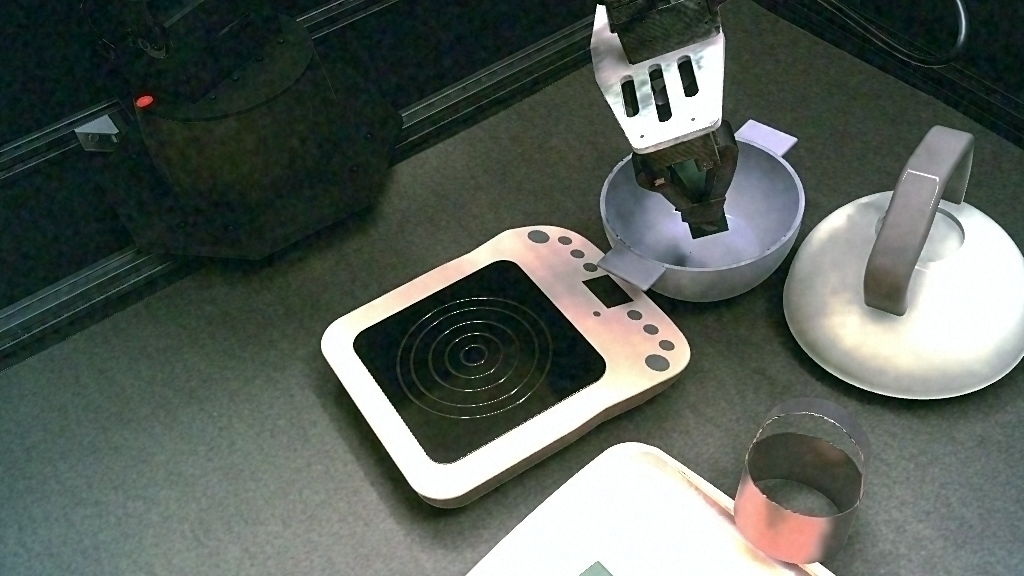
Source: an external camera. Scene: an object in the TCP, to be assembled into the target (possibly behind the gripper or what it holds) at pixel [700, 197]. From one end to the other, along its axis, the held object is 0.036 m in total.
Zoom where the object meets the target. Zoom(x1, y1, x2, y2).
zoom(490, 80, 890, 480)
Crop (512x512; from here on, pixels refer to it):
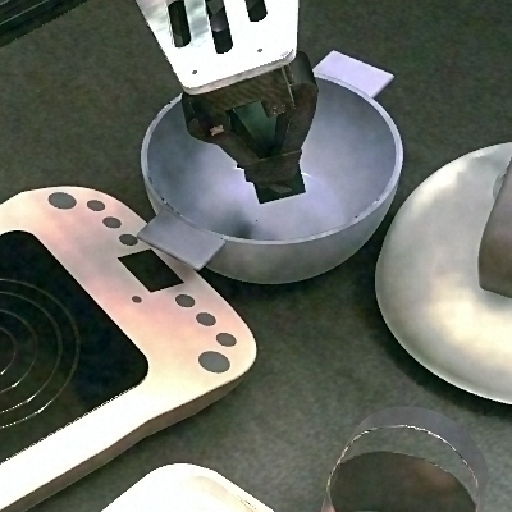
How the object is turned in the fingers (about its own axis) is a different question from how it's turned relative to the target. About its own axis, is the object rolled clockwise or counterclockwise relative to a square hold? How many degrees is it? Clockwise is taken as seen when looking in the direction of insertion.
0 deg
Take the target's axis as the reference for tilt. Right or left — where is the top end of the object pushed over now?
It is pushed over to the left.
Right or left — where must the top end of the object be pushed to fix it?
It must be pushed to the right.
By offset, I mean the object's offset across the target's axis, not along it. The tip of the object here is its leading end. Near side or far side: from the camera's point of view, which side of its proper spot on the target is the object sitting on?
Near side
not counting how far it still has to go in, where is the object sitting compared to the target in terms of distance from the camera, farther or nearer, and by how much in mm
nearer, 18.5 mm
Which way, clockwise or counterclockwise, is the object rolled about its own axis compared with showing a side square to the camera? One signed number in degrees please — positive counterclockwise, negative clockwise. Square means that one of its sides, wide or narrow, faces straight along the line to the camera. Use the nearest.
-1
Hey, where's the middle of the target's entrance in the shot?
(269, 149)
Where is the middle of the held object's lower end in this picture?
(276, 172)
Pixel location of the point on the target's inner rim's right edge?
(397, 148)
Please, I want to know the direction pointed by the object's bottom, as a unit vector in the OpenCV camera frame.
[0.31, 0.64, 0.70]
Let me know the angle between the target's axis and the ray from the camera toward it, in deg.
47
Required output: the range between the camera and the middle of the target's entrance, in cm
69.4 cm
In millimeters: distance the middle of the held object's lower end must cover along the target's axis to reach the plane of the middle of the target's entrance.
2.7 mm
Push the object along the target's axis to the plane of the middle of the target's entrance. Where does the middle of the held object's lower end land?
(276, 177)
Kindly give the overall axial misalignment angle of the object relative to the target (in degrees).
11
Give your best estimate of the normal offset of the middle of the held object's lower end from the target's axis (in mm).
18.7
